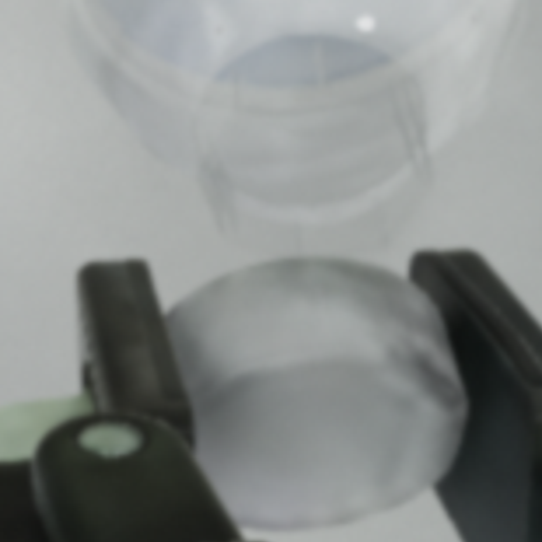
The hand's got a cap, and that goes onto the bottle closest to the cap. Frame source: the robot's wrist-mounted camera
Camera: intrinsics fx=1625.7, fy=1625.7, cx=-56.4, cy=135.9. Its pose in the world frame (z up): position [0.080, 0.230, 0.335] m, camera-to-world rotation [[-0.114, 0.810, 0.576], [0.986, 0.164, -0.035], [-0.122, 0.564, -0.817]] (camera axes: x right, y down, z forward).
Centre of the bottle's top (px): (314, 180)
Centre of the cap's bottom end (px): (289, 349)
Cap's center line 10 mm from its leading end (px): (308, 434)
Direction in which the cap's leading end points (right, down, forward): [-0.02, -0.71, 0.71]
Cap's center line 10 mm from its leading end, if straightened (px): (295, 421)
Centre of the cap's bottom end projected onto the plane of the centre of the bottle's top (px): (281, 244)
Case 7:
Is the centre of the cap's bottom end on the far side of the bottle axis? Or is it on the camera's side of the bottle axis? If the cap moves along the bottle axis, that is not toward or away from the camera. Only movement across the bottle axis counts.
Far side
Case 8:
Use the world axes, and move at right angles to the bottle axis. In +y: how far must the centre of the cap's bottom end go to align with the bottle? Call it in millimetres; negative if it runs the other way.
1.3
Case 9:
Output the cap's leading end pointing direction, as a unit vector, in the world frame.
[-0.16, -0.16, -0.97]
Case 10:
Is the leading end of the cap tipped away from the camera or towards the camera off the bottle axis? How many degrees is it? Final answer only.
12° towards
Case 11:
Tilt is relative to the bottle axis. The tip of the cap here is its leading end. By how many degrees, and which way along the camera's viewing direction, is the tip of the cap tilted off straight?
12° toward the camera
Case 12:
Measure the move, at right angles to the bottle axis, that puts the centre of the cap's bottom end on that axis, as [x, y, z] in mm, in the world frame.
[-8.9, 1.3, 0.0]
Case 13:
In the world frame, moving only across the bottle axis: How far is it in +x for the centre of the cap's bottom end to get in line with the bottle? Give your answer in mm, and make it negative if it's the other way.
-8.9
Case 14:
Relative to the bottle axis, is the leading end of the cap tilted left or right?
Left
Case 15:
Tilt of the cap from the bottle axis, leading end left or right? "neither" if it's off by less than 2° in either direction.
Left
